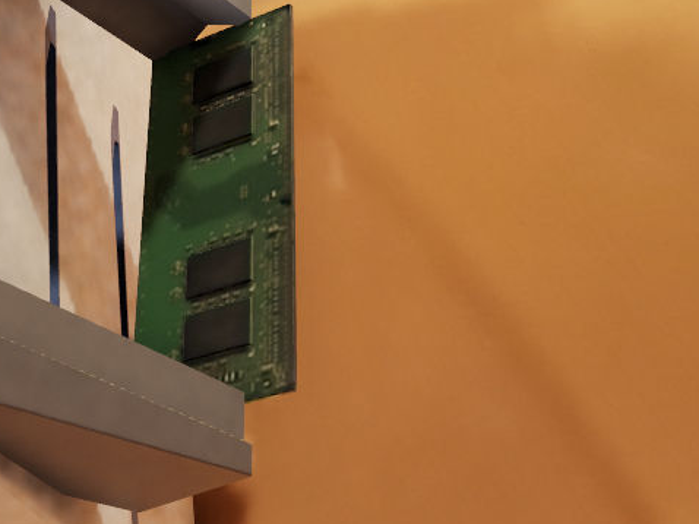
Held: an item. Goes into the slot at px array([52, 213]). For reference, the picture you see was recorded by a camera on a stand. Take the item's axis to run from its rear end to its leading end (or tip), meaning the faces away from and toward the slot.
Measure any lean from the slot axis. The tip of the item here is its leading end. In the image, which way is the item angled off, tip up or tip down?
Tip down
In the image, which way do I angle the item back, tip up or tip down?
Tip up
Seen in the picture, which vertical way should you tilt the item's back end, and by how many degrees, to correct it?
Down, 3°
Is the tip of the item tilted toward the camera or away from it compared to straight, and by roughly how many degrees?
Away from the camera, 16°
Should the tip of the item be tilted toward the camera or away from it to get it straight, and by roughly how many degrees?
Toward the camera, 16°
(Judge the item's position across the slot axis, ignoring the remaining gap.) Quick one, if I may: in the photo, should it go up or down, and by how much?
Up, 6 mm
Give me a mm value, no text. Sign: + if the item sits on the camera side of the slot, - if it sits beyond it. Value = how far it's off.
-10
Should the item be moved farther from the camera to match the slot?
No
